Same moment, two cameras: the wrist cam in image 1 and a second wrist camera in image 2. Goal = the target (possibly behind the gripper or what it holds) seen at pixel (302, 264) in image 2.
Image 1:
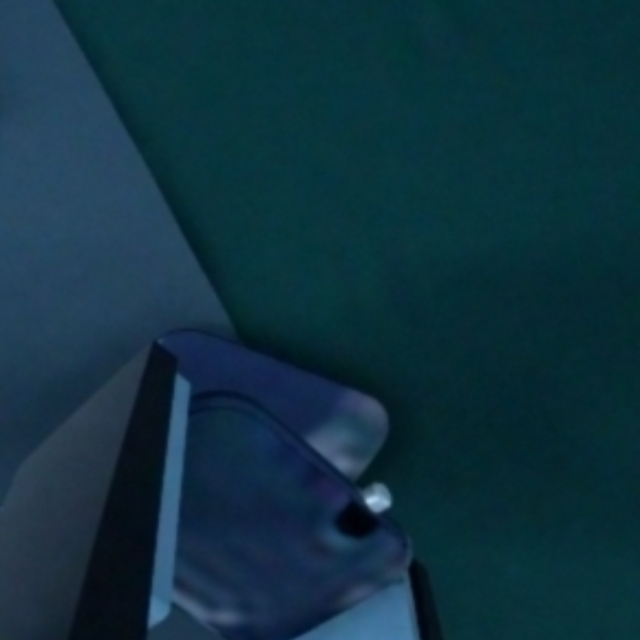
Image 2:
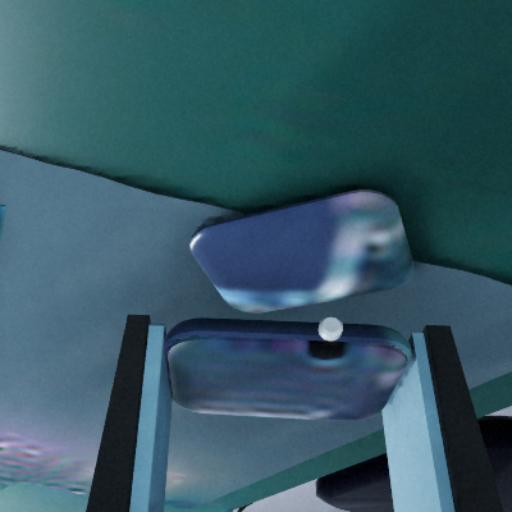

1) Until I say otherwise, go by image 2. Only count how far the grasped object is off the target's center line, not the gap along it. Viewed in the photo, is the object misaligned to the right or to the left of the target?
Left
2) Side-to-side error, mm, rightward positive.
-5.5 mm
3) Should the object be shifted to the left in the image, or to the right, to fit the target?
It should be shifted to the right.
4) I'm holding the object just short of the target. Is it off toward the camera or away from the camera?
It's off toward the camera.
